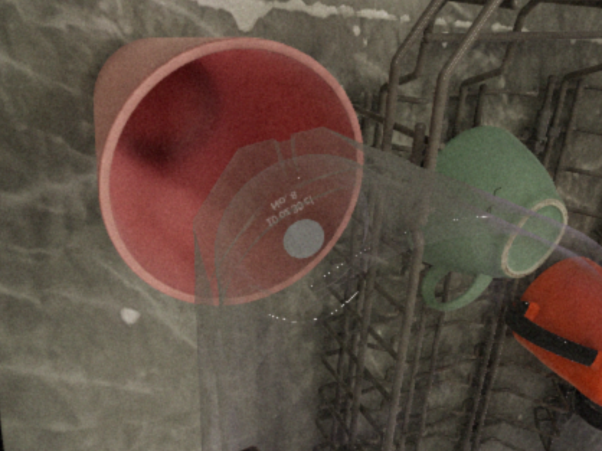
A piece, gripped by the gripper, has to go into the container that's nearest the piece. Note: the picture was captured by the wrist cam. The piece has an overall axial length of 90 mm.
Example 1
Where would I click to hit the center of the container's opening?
(243, 185)
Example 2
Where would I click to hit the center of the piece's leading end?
(298, 230)
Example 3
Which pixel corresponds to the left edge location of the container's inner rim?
(110, 205)
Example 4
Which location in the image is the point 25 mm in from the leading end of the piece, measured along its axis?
(323, 267)
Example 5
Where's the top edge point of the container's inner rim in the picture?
(238, 48)
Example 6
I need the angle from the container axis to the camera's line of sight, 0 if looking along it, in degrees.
28
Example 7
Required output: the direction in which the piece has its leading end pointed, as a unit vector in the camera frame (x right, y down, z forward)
[-0.26, -0.43, 0.86]
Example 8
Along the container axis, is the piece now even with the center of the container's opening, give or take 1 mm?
no
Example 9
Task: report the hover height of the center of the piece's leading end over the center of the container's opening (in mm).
15.3
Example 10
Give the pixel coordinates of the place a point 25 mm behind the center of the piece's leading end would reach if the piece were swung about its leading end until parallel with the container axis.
(335, 265)
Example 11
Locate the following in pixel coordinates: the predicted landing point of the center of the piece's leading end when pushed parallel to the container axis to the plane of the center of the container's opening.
(279, 212)
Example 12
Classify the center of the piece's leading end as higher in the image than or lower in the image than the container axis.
lower
